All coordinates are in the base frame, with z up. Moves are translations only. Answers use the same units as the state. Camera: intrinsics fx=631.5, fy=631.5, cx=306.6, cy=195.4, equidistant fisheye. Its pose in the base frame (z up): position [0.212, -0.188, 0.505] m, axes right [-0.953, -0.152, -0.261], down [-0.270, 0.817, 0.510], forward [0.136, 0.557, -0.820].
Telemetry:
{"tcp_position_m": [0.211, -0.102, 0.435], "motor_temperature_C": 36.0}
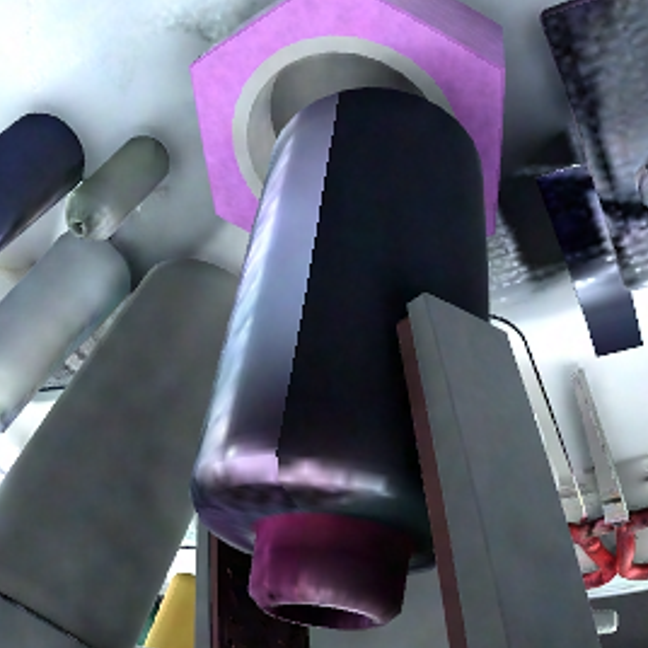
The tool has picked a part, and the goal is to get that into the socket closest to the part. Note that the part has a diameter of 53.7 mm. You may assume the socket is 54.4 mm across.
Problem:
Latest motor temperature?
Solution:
36.0 C
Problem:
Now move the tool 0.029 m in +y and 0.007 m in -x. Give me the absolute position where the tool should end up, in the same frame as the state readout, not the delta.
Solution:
[0.204, -0.073, 0.435]
